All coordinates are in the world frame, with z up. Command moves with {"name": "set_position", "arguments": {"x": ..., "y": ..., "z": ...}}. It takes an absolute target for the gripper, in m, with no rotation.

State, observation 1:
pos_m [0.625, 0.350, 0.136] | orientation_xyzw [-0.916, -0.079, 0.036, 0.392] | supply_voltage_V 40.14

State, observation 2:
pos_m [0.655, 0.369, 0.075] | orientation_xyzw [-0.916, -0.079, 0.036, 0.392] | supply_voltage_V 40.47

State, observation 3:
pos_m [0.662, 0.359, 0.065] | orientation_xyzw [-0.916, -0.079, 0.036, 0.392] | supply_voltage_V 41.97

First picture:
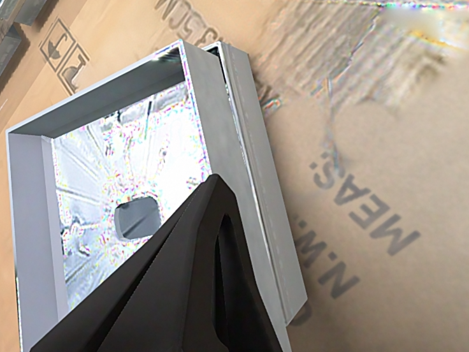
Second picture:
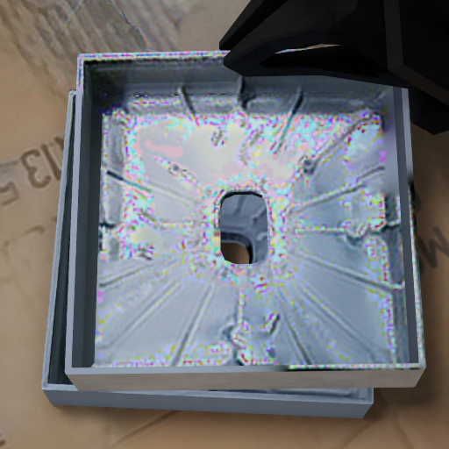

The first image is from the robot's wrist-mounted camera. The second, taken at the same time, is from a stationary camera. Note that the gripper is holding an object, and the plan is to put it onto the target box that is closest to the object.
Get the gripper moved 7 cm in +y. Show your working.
Now at [0.662, 0.359, 0.065]
Move by [0.000, 0.070, 0.000]
x: 0.662 + 0.000 = 0.662
y: 0.359 + 0.070 = 0.429
z: 0.065 + 0.000 = 0.065
Answer: {"name": "set_position", "arguments": {"x": 0.662, "y": 0.429, "z": 0.065}}
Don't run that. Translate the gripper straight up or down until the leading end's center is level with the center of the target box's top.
{"name": "set_position", "arguments": {"x": 0.662, "y": 0.359, "z": 0.057}}
